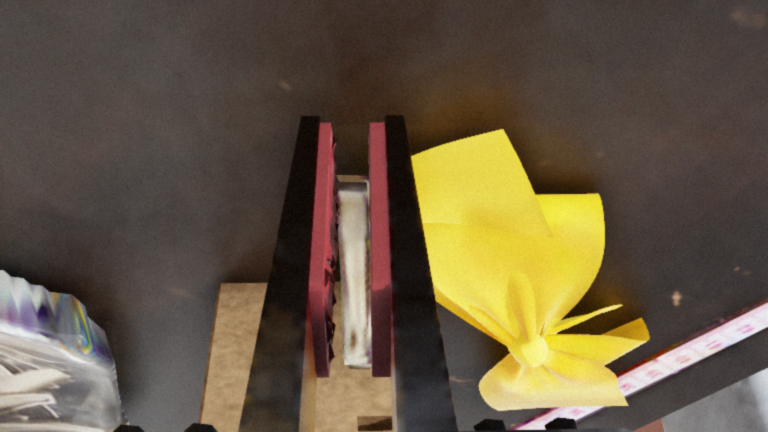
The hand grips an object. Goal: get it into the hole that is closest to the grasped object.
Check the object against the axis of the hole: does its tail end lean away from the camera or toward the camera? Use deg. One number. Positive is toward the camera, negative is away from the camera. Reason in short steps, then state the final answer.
If it were straight, the object would be seen about 30° from end-on
It's seen about 53° from end-on
Its tail end leans 53 - 30 = 23° away from the camera, so its leading end points toward the camera
Answer: -23
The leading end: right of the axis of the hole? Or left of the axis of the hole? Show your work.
Leading end at [359, 368], hole at [376, 423]
Gap along the axis ≈ 6.3 mm
Pushed straight in, it lands at [360, 382]
Its miss has a component of 14.6 px left
Scale that way ≈ 4.52 px/mm
Offset = 14.6 / 4.52 = 3.2 mm
Answer: left
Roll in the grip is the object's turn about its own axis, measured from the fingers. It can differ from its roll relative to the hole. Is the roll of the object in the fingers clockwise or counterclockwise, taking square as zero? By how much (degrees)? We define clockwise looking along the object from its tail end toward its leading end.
clockwise, 7 degrees
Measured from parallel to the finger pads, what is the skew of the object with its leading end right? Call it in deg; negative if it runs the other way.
0
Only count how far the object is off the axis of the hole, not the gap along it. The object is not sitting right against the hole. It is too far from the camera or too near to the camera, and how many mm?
Too far from the camera, by 10.1 mm.
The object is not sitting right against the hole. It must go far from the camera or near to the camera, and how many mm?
Near to the camera, by 10.1 mm.
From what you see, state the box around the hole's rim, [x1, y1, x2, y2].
[355, 415, 397, 431]
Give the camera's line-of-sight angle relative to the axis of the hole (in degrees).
26 degrees
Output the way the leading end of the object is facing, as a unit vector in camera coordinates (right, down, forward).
[0.01, 0.89, 0.45]
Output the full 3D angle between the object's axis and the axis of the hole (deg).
22 degrees
